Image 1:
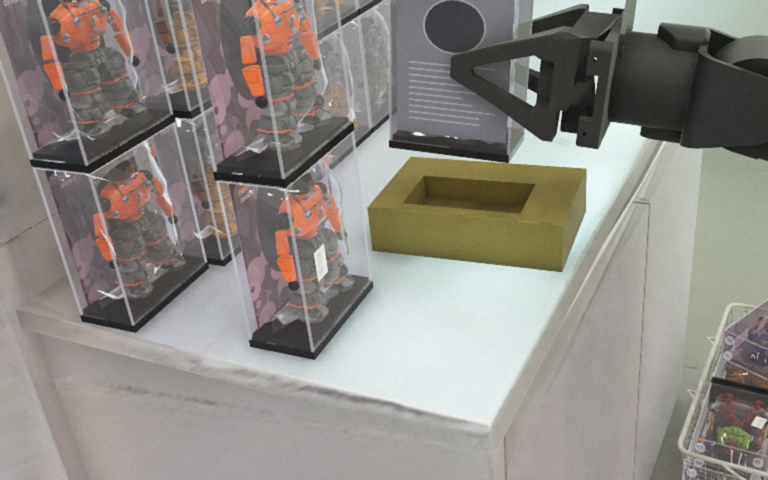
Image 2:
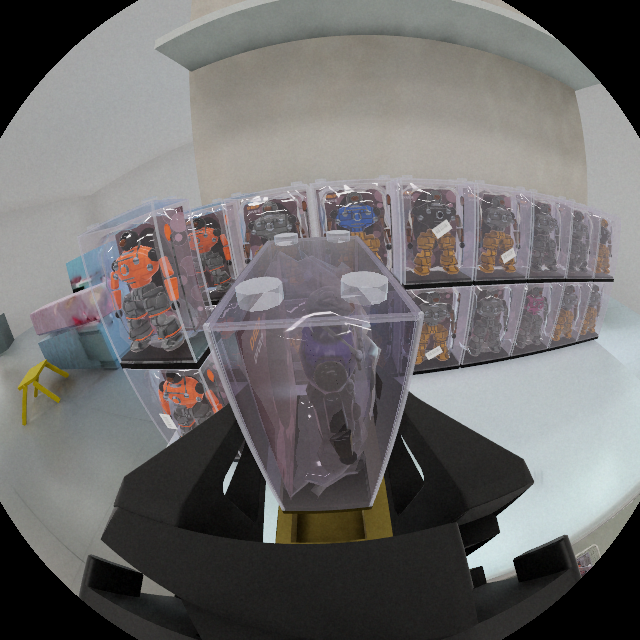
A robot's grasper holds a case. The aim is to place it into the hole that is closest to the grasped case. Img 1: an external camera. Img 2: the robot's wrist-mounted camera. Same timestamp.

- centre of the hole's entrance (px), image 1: (469, 193)
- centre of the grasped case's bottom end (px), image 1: (457, 143)
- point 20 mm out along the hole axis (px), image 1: (467, 168)
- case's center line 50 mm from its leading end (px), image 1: (459, 73)
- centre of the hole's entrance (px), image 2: (326, 486)
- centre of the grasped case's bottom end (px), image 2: (324, 449)
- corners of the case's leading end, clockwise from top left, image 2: (290, 401), (353, 398), (371, 509), (283, 513)
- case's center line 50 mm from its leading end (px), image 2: (320, 395)
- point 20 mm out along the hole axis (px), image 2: (323, 473)
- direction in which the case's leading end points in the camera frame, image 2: [0.05, 0.87, 0.49]
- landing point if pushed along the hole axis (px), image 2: (329, 477)
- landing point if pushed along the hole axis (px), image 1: (460, 191)
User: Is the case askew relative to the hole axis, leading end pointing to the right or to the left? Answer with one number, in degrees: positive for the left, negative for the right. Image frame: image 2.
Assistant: 3
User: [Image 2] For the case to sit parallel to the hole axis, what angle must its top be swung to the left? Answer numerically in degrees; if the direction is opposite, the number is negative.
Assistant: 3
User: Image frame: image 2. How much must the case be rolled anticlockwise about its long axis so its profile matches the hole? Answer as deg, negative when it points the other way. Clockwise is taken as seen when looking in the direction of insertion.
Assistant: -1
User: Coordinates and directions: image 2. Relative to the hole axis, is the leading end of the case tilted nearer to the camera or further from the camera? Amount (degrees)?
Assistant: further, 5°
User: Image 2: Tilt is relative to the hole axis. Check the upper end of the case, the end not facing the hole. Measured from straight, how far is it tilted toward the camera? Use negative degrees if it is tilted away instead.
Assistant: 5°
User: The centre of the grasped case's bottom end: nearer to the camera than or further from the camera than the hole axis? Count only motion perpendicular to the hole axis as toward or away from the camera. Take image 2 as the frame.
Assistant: further
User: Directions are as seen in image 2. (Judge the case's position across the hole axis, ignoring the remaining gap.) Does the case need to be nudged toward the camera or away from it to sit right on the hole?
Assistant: Toward it
